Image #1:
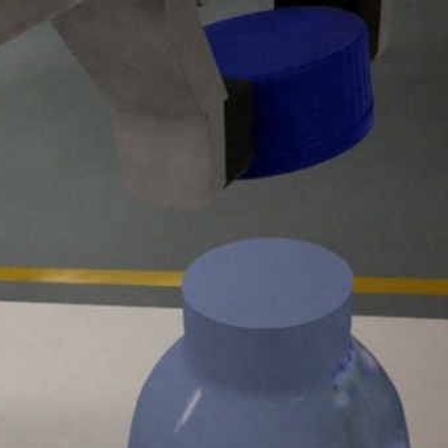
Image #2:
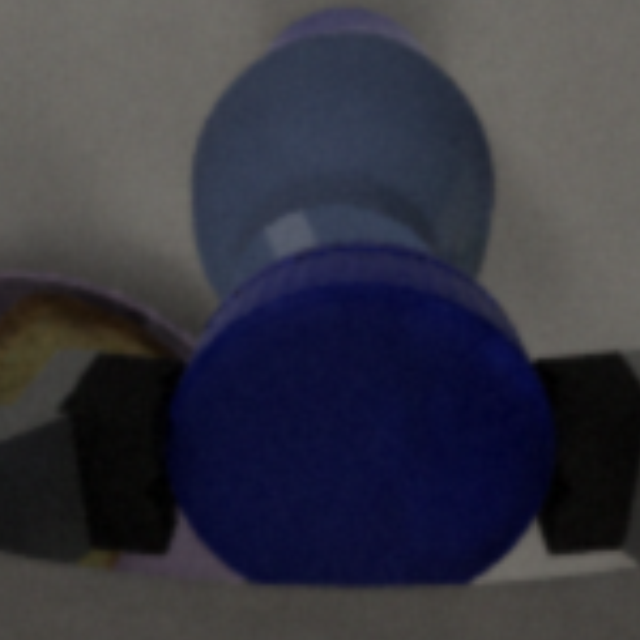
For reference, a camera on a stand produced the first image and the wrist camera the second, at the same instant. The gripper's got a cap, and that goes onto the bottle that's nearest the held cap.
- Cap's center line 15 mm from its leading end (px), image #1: (252, 57)
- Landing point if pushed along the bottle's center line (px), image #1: (262, 271)
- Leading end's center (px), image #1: (262, 133)
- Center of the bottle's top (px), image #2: (340, 307)
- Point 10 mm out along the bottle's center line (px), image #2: (340, 335)
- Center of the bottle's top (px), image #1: (265, 279)
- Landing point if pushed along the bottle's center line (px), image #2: (355, 296)
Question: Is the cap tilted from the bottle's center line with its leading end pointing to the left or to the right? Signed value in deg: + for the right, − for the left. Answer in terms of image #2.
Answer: 1
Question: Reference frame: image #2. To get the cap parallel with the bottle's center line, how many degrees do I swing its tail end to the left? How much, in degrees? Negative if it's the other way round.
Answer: -1
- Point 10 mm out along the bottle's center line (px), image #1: (265, 238)
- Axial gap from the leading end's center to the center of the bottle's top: 32.0 mm
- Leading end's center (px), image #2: (358, 399)
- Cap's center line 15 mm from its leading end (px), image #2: (358, 455)
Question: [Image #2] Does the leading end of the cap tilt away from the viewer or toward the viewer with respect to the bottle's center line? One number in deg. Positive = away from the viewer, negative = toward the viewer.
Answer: 8
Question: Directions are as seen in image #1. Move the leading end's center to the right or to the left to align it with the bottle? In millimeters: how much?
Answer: Right, 0.6 mm
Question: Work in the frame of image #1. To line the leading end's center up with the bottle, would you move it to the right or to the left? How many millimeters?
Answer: Right, 0.6 mm
